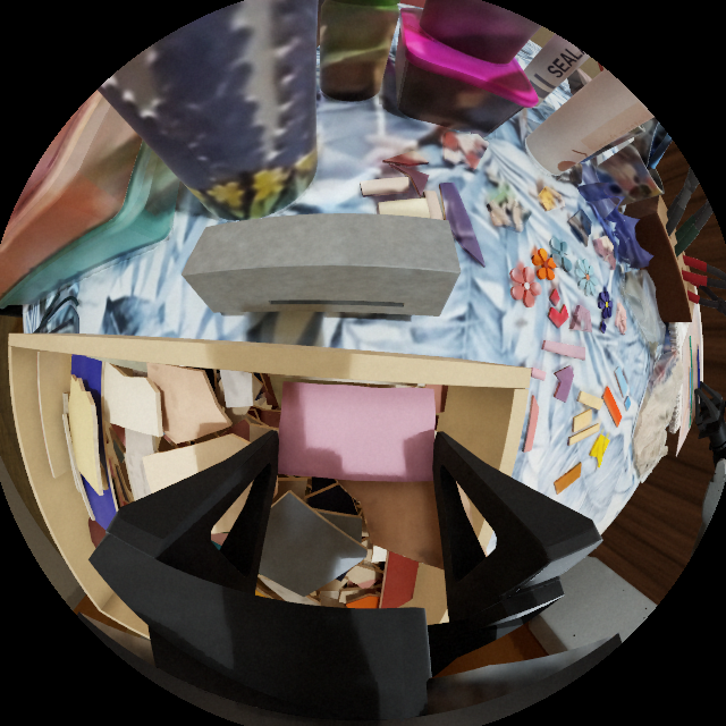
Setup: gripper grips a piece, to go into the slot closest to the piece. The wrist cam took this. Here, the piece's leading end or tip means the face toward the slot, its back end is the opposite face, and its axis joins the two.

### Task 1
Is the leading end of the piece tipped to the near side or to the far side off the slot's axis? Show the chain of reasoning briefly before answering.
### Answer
If it were straight, the piece would be seen about 74° from end-on
It's seen about 83° from end-on
Its back end leans 83 - 74 = 9° to the far side, so its leading end points to the near side
=> near side
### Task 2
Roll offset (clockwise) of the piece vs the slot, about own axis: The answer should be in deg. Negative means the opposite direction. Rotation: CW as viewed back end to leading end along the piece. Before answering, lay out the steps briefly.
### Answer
Across its leading end, its midline runs from (284, 381) to (432, 387)
Matched to the slot, that would run from (284, 381) to (433, 387)
So it's rolled about 1° clockwise
=> +1
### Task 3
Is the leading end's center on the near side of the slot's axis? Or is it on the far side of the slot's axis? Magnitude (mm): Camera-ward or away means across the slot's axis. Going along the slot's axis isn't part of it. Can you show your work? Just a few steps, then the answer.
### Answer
Leading end at (358, 385), slot at (334, 302)
Gap along the axis ≈ 42.2 mm
Pushed straight in, it lands at (362, 305)
Its miss has a component of 0.8 px to the far side
Scale that way ≈ 1.08 px/mm
Offset = 0.8 / 1.08 = 0.7 mm
=> far side, 0.7 mm
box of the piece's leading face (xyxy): [283, 381, 433, 388]
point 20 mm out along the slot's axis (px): (330, 337)
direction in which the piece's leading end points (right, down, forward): [0.04, -0.98, 0.20]
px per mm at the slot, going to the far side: 1.1
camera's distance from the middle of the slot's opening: 13.5 cm
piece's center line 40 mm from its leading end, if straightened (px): (353, 476)
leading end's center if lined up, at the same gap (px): (326, 382)
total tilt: 9°
